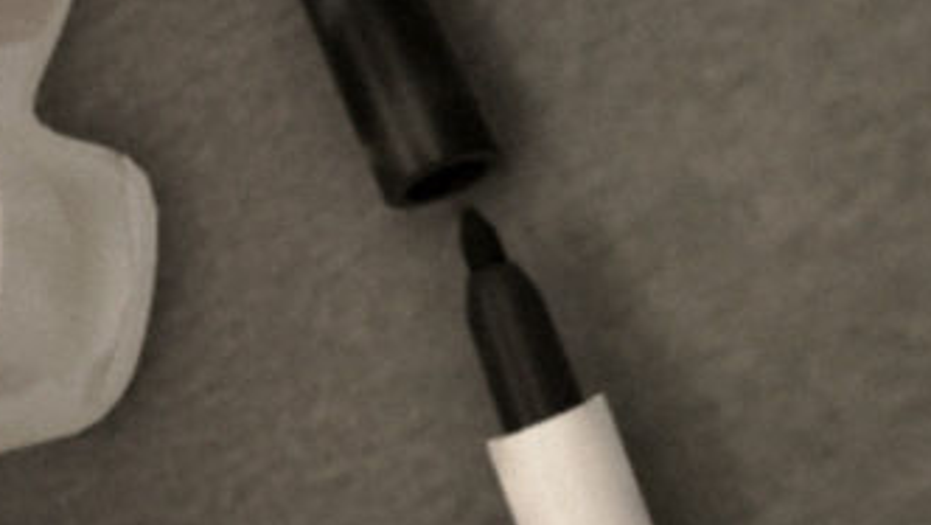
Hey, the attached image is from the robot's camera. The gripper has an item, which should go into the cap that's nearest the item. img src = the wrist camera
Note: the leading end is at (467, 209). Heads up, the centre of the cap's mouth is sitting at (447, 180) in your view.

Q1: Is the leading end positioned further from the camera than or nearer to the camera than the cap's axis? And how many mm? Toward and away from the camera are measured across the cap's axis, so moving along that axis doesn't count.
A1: nearer, 9 mm
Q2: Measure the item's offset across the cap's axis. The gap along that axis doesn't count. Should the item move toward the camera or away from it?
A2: away
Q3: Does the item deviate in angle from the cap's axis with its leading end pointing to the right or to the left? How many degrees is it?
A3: right, 3.6°
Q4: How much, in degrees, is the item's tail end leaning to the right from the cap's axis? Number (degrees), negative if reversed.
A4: -3.6
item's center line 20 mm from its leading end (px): (537, 390)
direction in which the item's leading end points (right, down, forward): [-0.38, -0.91, 0.13]
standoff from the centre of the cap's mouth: 6 mm
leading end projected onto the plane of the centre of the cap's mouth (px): (442, 156)
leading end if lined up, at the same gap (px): (469, 229)
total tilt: 3.7°
